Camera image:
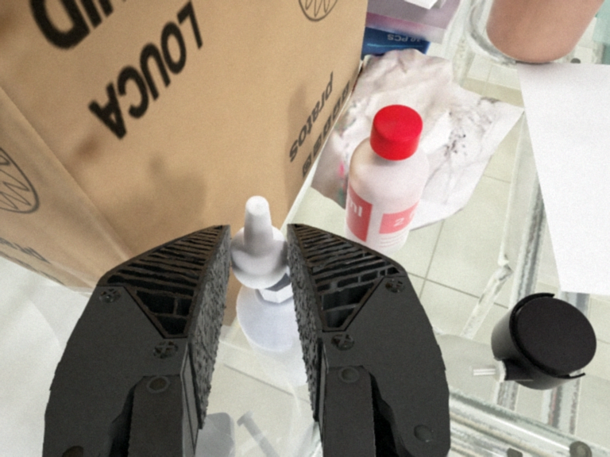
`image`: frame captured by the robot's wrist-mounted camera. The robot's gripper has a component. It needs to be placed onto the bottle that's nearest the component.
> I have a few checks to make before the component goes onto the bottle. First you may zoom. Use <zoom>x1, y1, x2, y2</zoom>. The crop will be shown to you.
<zoom>180, 180, 330, 330</zoom>
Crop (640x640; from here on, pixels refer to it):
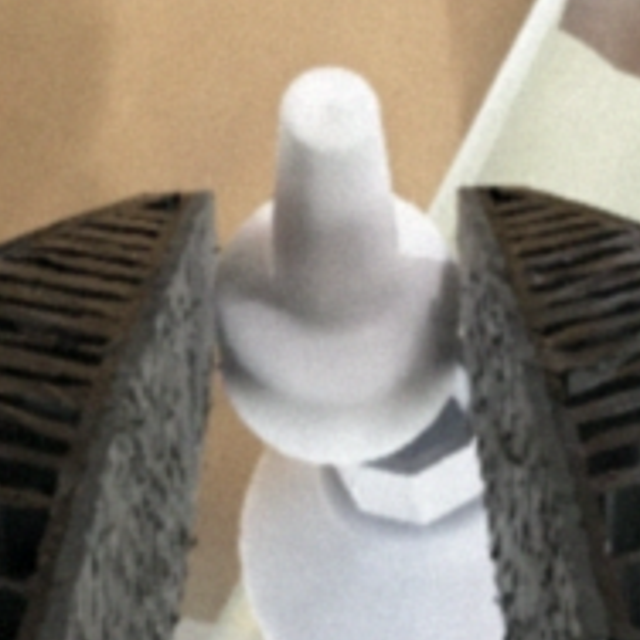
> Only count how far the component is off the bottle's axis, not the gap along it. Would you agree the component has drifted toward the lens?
No
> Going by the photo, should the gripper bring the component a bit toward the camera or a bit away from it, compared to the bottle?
A bit toward the camera, 3 mm.
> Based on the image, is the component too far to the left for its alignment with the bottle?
Yes
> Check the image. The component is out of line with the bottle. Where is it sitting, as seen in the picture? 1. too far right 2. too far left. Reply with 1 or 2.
2
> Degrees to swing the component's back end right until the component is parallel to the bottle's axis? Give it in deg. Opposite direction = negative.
-5.1
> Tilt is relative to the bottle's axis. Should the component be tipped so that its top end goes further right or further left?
left
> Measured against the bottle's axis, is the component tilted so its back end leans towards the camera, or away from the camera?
towards
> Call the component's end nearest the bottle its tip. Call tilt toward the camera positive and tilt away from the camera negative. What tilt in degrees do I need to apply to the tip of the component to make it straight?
+4.9°
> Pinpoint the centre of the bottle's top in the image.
x=402, y=395
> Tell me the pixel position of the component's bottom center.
x=340, y=356
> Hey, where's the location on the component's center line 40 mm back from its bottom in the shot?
x=329, y=119
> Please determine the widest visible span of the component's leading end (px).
239 px
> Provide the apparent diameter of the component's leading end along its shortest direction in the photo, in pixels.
218 px
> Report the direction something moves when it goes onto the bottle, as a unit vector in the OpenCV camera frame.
[0.03, 0.50, 0.87]
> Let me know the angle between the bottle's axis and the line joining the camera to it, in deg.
25.0 degrees
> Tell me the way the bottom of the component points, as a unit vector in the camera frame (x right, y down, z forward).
[-0.07, 0.45, 0.89]
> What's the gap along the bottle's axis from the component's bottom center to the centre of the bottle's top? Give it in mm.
5 mm
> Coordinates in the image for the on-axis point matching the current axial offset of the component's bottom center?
x=397, y=371
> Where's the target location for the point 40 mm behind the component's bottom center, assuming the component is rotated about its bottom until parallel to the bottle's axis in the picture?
x=263, y=88
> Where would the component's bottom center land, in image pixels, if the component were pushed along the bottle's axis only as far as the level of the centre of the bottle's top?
x=347, y=381
